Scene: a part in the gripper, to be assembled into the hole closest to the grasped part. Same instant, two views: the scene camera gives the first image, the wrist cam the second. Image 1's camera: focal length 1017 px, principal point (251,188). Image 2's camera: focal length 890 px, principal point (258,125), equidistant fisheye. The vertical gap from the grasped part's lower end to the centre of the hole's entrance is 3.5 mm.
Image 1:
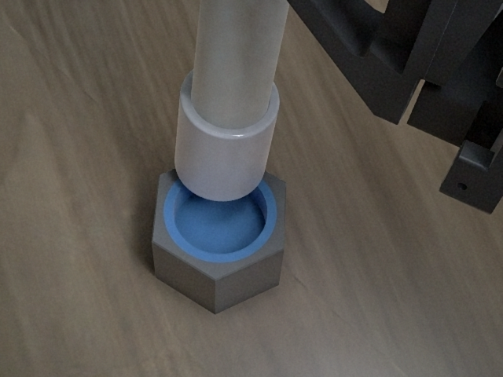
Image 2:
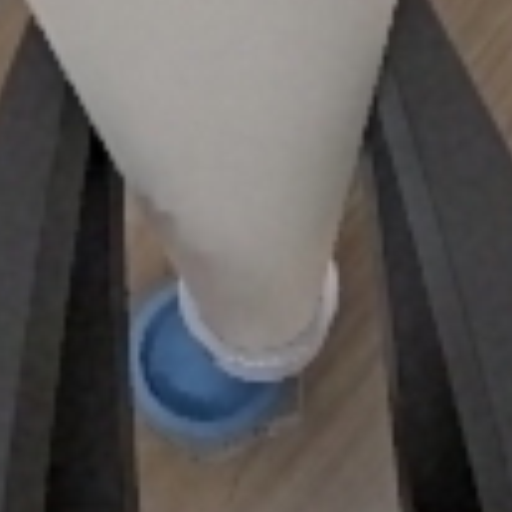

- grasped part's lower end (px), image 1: (219,164)
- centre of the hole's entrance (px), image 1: (220,211)
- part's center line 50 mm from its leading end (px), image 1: (232,81)
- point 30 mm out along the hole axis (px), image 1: (221,170)
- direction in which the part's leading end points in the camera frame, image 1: [-0.11, 0.51, 0.85]
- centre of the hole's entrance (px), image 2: (204,354)
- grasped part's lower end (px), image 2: (262,316)
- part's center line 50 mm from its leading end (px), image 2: (257,279)
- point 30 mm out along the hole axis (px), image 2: (183,335)
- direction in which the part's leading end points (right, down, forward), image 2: [0.02, 0.35, 0.94]
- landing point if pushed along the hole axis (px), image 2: (263,318)
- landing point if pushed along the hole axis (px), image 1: (219,168)
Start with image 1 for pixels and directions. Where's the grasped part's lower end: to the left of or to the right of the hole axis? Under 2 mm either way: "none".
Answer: none
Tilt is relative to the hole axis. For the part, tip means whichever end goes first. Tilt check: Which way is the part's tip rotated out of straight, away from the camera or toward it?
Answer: The tip is rotated 3° toward the camera.
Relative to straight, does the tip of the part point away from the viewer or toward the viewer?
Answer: toward
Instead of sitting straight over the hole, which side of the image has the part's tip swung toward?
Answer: Left
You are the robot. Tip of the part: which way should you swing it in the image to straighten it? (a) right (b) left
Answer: a
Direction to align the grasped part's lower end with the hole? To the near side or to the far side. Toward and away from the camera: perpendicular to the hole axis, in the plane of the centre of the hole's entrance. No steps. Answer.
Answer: near side
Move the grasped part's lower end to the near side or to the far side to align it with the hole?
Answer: near side
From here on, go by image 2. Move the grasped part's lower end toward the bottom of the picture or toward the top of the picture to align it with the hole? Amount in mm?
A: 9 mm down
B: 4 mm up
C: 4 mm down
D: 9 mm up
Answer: A
